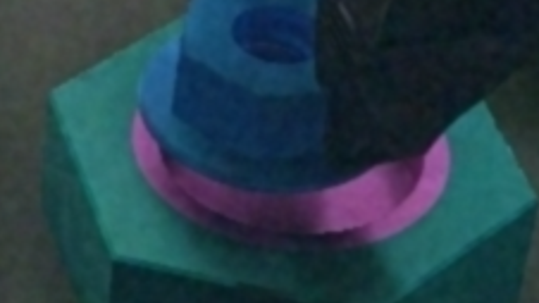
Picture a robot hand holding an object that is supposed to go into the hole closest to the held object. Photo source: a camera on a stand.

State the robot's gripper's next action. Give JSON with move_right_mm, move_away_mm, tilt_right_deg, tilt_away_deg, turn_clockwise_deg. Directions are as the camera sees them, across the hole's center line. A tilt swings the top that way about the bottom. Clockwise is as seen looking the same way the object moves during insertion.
{"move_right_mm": 3.7, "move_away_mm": 2.8, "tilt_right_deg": -1, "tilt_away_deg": -1, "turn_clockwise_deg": 0}
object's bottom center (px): [267, 111]
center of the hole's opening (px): [291, 143]
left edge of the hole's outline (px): [158, 126]
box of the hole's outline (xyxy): [157, 59, 423, 233]
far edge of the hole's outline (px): [301, 61]
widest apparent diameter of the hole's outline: 268 px
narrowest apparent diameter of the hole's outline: 170 px
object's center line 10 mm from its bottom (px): [276, 51]
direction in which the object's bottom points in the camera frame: [-0.11, 0.74, 0.66]
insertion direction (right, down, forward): [-0.09, 0.74, 0.67]
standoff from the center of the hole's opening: 7.1 mm
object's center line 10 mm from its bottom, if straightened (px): [275, 52]
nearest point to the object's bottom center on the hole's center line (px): [296, 102]
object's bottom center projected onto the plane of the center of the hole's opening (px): [262, 153]
